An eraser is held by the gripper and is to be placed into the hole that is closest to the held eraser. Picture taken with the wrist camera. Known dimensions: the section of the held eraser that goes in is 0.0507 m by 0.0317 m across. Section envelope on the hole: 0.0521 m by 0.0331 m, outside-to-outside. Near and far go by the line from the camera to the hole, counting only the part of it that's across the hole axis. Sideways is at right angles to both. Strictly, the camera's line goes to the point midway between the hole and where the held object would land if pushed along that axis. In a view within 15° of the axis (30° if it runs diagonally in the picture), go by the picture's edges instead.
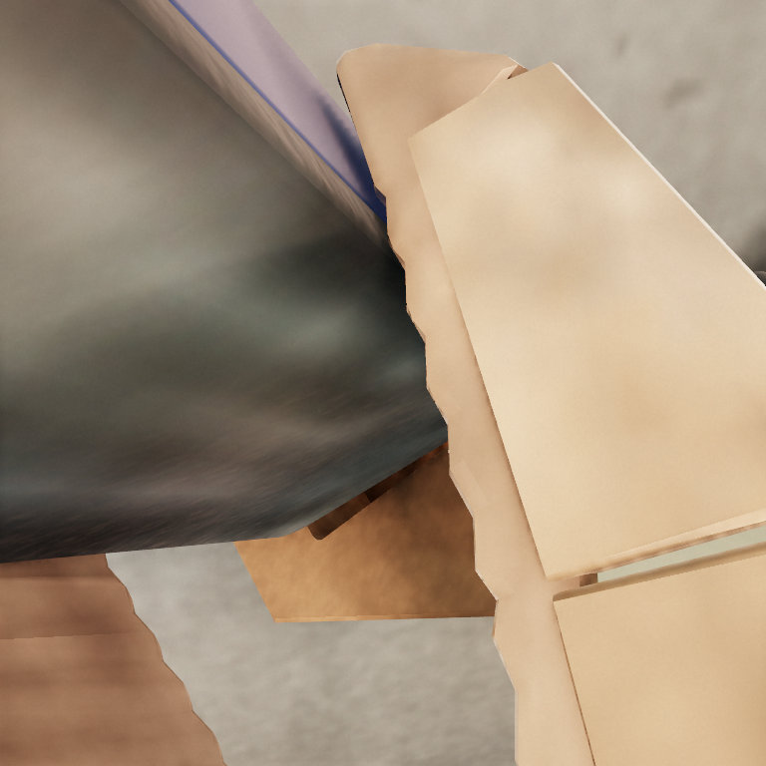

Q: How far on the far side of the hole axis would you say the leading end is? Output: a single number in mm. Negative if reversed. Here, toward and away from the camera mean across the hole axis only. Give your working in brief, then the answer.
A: Leading end at x=367, y=385, hole at x=380, y=386
Gap along the axis ≈ 8.5 mm
Pushed straight in, it lands at x=386, y=393
Its miss has a component of 7.9 px toward the camera
Scale that way ≈ 4.99 px/mm
Offset = 7.9 / 4.99 = 1.6 mm
So: -1.6
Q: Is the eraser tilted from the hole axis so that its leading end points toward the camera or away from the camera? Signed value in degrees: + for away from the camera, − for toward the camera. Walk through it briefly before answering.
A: If it were straight, the eraser would be seen about 26° from end-on
It's seen about 22° from end-on
Its back end leans 26 - 22 = 4° toward the camera, so its leading end points away from the camera
So: 4
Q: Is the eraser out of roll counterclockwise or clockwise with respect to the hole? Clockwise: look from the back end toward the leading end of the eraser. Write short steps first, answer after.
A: Across its leading end, its midline runs from x=257, y=455 to x=486, y=309
Matched to the hole, that would run from x=263, y=466 to x=479, y=298
So it's rolled about 6° clockwise
So: Clockwise
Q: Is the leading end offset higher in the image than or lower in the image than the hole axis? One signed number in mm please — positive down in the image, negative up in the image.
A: 0.8
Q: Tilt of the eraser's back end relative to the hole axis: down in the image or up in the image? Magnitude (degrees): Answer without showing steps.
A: Down, 1 degree
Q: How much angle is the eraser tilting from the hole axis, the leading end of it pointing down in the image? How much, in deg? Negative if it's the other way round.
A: -1
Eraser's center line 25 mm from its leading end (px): x=305, y=360
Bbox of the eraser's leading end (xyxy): [222, 234, 535, 534]
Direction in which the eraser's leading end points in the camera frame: [0.34, 0.14, 0.93]
